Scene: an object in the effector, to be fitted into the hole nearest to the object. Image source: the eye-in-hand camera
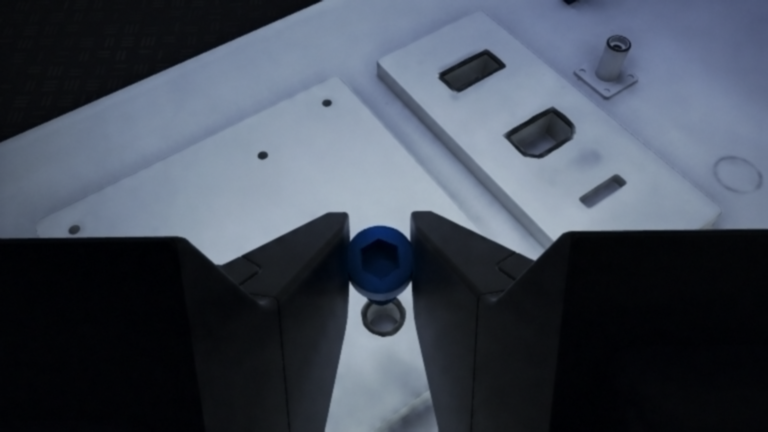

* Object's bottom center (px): x=381, y=287
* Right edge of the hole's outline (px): x=399, y=314
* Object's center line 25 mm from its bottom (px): x=380, y=262
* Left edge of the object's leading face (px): x=362, y=288
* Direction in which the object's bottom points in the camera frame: [0.00, 0.30, 0.95]
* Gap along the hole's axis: 30.2 mm
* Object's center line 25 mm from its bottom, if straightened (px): x=378, y=230
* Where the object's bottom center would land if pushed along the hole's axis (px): x=383, y=336

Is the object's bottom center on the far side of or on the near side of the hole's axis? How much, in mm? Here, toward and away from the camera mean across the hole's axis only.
Near side, 6.3 mm

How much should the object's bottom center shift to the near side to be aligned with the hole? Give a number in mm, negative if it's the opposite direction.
-6.3

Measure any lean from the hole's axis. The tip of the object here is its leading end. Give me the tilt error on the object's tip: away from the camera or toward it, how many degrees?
Away from the camera, 15°

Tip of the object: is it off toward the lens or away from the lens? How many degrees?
Away from the lens, 15°

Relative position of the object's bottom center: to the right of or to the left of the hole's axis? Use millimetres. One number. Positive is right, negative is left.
-0.3
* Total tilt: 15°
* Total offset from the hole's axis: 6.3 mm
